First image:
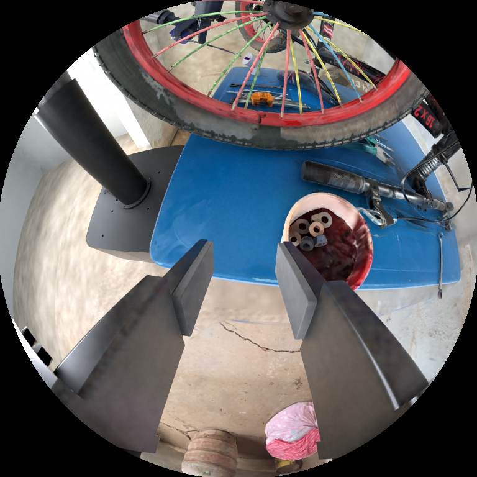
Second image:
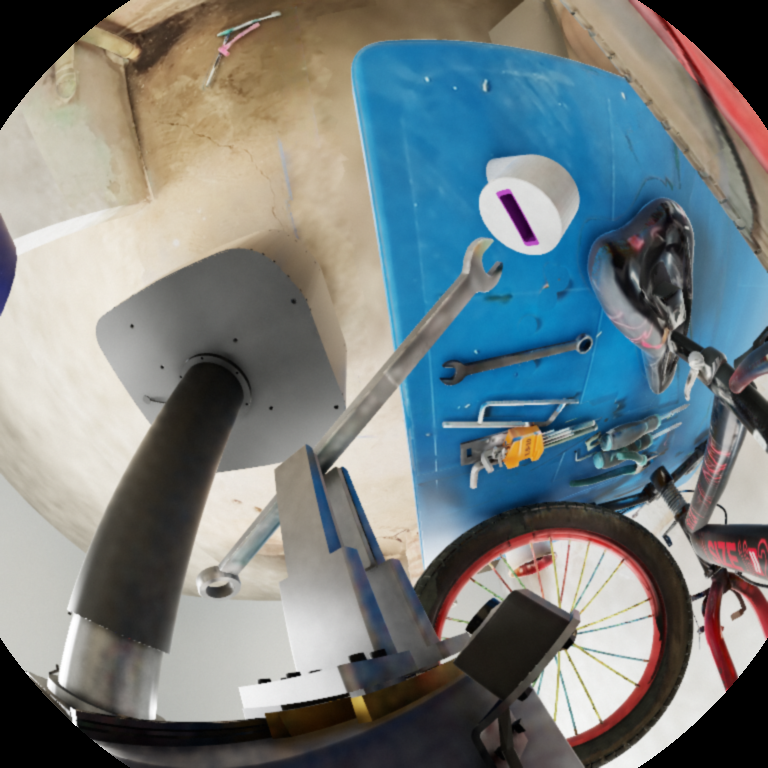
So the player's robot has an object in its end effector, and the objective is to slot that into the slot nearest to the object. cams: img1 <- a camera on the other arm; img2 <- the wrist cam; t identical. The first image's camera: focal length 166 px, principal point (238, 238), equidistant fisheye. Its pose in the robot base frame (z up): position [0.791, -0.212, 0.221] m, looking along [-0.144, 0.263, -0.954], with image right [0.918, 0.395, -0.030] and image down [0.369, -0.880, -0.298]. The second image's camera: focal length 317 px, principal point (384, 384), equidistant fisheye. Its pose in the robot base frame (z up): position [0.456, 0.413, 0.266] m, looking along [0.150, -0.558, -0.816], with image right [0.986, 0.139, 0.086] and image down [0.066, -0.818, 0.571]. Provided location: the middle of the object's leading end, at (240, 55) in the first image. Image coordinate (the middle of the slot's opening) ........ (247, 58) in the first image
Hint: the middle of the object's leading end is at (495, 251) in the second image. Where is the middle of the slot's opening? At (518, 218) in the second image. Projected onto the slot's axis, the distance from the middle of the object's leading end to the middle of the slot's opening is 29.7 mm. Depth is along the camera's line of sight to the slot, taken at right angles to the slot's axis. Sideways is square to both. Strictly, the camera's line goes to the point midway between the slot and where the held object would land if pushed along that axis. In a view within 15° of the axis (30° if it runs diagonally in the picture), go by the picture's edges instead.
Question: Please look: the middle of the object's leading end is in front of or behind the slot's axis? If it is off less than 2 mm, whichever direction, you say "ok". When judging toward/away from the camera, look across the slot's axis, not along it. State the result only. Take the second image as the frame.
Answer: Behind
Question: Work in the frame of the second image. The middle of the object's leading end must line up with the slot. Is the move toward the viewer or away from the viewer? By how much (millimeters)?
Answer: Toward, 3.2 mm
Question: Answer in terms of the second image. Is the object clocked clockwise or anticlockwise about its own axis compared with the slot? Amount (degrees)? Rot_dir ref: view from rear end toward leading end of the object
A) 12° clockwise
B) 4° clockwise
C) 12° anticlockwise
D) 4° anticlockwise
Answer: A
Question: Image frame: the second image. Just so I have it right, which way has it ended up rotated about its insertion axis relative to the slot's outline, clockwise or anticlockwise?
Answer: Clockwise
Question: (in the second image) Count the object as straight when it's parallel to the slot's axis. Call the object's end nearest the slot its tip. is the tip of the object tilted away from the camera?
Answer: no
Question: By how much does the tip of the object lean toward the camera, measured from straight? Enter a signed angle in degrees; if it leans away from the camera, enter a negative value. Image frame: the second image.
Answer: 3°
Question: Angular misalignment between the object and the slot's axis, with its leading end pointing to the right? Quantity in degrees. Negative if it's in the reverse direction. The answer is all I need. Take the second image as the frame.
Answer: +1
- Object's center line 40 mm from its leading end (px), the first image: (229, 51)
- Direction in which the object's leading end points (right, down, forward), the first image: [0.82, -0.20, 0.54]
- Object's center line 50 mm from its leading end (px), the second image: (441, 315)
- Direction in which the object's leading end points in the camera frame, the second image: [0.64, -0.76, 0.13]
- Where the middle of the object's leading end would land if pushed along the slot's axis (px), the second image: (518, 223)
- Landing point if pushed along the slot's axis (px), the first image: (247, 59)
